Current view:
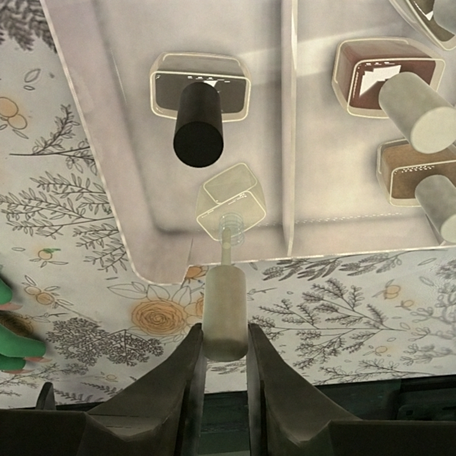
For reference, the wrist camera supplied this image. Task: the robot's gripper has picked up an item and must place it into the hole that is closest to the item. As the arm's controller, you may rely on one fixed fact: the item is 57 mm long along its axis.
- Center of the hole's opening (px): (231, 240)
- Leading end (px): (226, 228)
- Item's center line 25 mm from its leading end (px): (225, 274)
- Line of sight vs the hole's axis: 41°
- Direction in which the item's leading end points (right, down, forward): [0.01, -0.69, 0.73]
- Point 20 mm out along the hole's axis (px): (232, 273)
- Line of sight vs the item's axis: 44°
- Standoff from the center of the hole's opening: 0.5 mm
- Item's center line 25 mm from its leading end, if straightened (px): (227, 270)
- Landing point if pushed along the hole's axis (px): (226, 228)
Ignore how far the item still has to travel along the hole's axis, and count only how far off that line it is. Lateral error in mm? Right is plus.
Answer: -2.1 mm
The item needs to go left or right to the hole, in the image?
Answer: Right
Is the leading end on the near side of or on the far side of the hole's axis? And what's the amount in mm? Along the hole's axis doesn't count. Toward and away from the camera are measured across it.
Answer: Near side, 7.3 mm
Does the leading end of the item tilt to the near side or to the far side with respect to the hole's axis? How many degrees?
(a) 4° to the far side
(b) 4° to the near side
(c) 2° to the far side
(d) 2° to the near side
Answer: b
